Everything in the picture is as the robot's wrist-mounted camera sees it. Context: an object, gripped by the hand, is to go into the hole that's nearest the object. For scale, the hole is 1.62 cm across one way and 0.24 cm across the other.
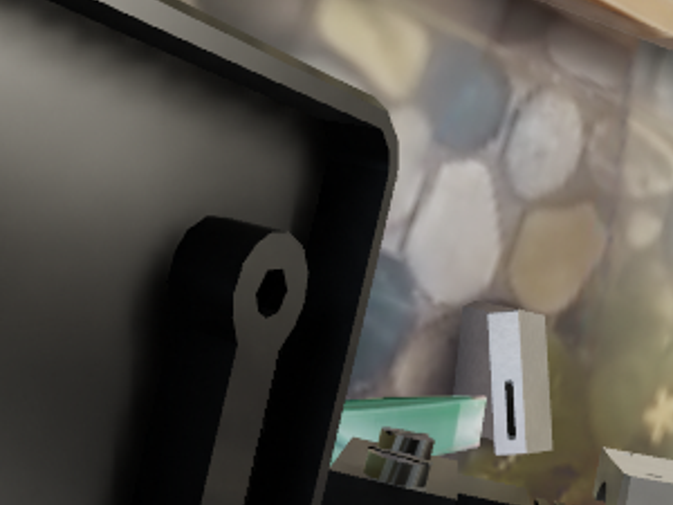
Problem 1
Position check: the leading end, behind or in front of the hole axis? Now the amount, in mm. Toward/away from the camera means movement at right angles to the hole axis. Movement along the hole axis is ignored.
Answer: In front, 0.7 mm

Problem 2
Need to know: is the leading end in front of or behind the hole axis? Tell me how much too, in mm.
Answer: In front, 0.7 mm

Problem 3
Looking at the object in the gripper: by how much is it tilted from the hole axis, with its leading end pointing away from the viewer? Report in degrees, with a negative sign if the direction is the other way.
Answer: -4

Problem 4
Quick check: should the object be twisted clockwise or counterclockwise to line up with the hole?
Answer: counterclockwise

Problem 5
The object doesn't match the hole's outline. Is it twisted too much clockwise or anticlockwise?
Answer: clockwise

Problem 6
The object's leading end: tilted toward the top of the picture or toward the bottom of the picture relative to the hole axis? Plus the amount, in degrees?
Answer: Up, 1 degree

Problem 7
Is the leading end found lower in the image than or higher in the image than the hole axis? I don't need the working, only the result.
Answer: Lower

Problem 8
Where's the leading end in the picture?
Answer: [480, 421]

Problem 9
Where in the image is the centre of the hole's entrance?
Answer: [510, 410]

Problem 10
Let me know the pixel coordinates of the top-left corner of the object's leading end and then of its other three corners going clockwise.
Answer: [482, 395], [487, 396], [478, 447], [473, 446]

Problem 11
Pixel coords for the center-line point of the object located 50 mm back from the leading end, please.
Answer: [399, 428]

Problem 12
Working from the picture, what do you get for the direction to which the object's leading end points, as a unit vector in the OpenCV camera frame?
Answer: [0.45, 0.27, 0.85]

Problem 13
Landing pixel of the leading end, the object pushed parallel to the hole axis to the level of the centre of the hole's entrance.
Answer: [512, 419]
